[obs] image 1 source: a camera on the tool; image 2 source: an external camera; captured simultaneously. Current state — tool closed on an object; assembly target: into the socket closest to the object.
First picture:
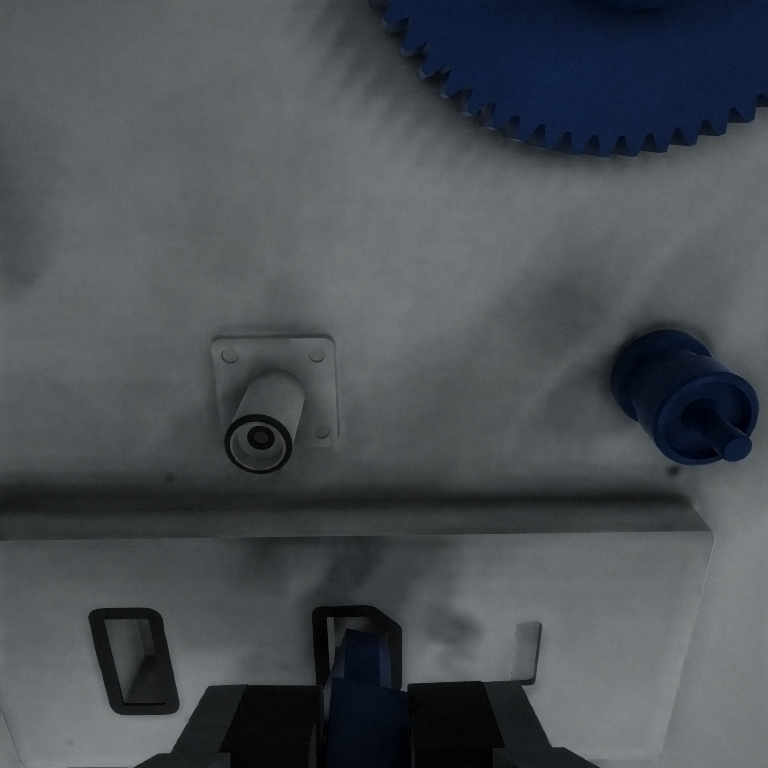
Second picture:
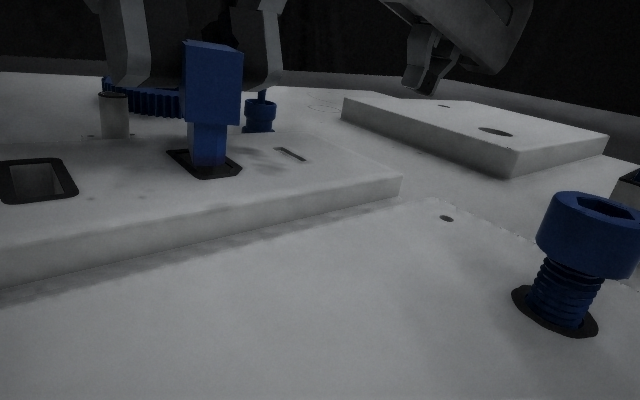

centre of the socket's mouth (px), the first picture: (358, 659)
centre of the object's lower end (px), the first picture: (355, 672)
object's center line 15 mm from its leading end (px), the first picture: (352, 761)
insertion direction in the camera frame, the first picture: [-0.01, -0.40, 0.92]
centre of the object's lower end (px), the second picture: (205, 154)
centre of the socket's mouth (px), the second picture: (206, 161)
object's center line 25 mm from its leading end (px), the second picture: (209, 53)
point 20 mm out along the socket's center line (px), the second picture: (208, 84)
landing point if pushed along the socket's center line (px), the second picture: (205, 162)
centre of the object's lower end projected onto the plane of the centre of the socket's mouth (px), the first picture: (355, 661)
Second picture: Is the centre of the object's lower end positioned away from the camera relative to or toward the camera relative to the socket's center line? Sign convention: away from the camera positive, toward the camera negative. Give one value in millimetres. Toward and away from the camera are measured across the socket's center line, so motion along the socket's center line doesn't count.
-1
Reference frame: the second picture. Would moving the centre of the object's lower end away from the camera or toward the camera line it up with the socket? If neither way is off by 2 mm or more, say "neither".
neither
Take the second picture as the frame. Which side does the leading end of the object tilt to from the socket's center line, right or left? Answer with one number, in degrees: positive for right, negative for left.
0
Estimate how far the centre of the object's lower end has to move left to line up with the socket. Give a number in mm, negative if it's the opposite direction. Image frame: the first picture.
0
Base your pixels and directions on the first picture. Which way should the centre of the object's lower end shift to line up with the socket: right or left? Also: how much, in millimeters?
0 mm
